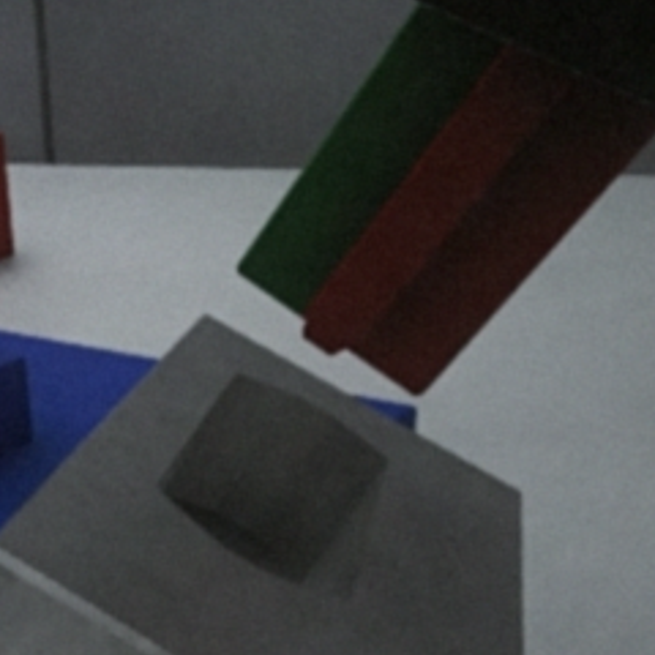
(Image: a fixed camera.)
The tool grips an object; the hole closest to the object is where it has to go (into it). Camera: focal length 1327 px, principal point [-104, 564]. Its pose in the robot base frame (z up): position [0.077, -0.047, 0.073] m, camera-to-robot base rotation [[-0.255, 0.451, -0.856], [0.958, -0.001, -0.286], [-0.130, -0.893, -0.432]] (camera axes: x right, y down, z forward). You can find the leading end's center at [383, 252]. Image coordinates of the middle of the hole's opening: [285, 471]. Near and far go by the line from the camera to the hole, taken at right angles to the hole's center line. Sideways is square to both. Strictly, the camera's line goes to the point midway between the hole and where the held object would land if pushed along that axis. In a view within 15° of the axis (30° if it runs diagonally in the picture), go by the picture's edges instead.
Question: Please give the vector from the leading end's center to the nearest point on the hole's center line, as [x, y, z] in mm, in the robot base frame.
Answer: [2.2, 2.9, -1.7]
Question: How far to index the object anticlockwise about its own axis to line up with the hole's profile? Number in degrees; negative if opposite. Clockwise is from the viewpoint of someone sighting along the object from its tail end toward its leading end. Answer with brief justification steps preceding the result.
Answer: Across its leading end, its midline runs from [301, 196] to [466, 309]
Matched to the hole, that would run from [300, 197] to [467, 308]
So it's rolled about 2° clockwise
=> 2
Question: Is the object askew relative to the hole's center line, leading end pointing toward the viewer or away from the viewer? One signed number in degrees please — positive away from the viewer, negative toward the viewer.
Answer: 13
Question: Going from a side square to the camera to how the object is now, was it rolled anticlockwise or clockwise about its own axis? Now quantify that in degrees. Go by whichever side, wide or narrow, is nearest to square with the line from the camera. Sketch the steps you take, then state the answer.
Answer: Across its leading end, its midline runs from [301, 196] to [466, 309]
Square to the camera, that would run from [301, 196] to [466, 310]
So it's rolled about 1° anticlockwise
=> 1° anticlockwise
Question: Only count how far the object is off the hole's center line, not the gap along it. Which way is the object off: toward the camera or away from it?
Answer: Away from the camera, 1.5 mm.
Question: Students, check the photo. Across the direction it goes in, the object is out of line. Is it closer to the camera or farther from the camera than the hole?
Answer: Farther
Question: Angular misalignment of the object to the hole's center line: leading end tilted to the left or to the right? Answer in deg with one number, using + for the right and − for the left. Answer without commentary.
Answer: -5
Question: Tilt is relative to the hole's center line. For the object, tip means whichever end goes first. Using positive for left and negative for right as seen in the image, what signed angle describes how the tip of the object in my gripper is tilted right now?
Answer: 5°
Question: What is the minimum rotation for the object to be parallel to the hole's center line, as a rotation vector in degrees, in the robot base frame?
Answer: [3, -12, 7]
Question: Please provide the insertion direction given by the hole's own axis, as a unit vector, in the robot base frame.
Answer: [0.00, -0.51, -0.86]
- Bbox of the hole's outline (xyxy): [161, 376, 387, 593]
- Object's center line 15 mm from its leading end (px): [487, 119]
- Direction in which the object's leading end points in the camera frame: [-0.36, 0.62, 0.70]
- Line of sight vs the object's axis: 67°
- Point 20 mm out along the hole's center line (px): [397, 303]
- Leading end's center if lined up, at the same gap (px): [416, 274]
